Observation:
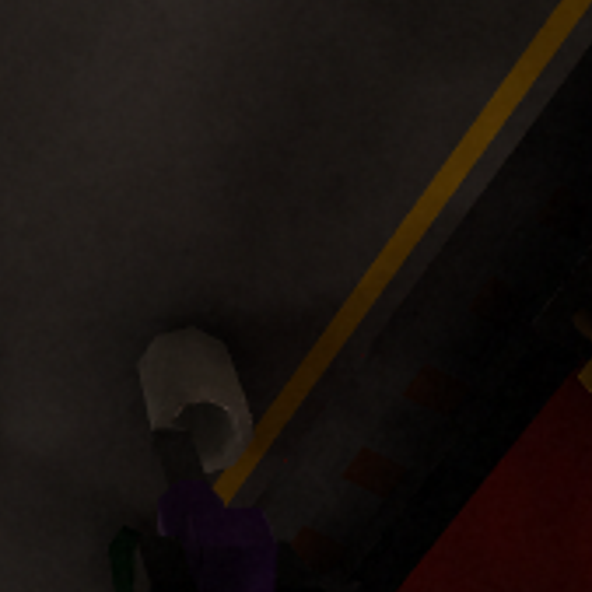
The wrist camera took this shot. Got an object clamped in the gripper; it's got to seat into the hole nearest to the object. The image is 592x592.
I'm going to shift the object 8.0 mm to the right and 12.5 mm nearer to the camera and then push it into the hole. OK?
Not yet. That move goes the wrong way. Tilt the object's back end 2.6 degrees to the left and 6.6 degrees further from the camera, pivoting on its leading end. Move the object 8.0 mm to the right and 12.5 mm further from the camera. Then guide it straight in.
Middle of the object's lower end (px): (167, 440)
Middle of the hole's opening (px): (203, 431)
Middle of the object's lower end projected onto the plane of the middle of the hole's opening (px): (156, 392)
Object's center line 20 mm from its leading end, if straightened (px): (183, 509)
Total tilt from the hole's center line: 7.1 degrees
